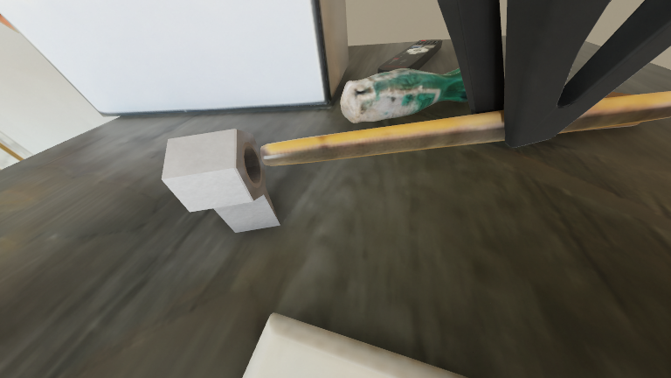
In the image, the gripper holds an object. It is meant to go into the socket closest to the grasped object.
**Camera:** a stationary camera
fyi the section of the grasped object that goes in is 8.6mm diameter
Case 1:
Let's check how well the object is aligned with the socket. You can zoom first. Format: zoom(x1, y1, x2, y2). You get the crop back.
zoom(210, 90, 380, 260)
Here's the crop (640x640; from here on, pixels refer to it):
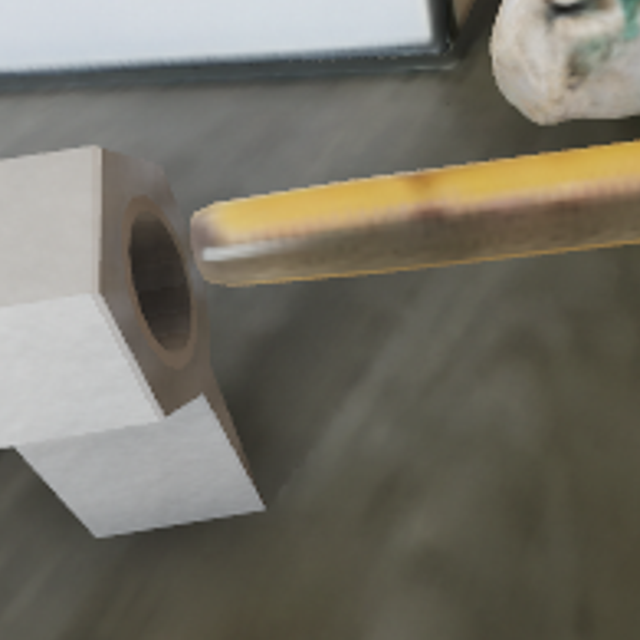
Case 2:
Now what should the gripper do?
Shift the object 3 mm toward the bottom of the picture and 6 mm further from the camera. Then slide it straight in.
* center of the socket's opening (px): (163,283)
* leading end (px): (202,247)
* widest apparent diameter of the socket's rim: 146 px
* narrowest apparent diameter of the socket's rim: 53 px
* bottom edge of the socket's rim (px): (180,353)
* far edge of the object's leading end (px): (213,246)
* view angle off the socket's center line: 70°
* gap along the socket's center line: 7 mm
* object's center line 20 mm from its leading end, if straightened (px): (417,213)
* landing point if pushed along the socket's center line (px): (132,258)
